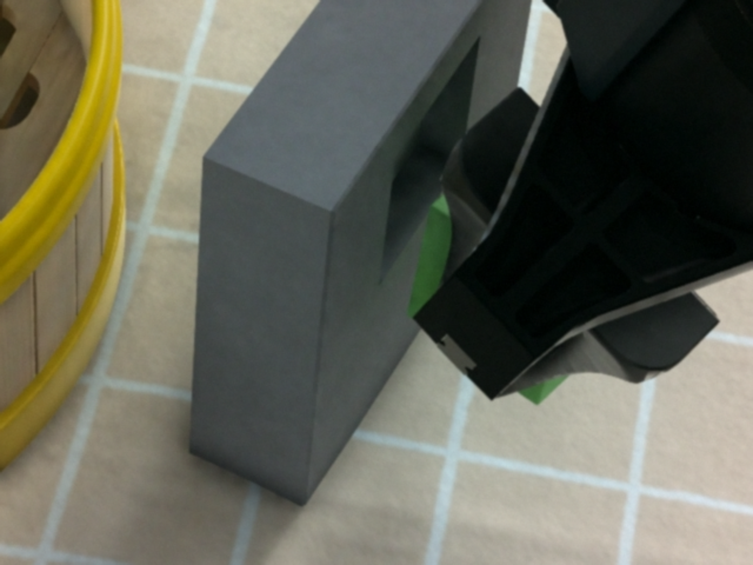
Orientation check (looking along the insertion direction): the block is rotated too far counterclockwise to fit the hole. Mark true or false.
False

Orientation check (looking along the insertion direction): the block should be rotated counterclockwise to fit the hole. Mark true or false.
True

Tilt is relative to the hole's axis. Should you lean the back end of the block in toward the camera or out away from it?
away

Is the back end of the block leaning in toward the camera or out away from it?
toward

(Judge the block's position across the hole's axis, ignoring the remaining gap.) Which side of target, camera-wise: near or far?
Far.

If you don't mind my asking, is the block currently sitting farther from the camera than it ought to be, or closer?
farther

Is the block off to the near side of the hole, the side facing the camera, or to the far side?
far

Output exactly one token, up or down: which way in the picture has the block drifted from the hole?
down

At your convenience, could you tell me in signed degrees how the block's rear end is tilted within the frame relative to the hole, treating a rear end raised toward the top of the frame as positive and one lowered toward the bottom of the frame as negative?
-10.3°

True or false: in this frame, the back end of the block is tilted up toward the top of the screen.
False

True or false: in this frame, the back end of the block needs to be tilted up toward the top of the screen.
True
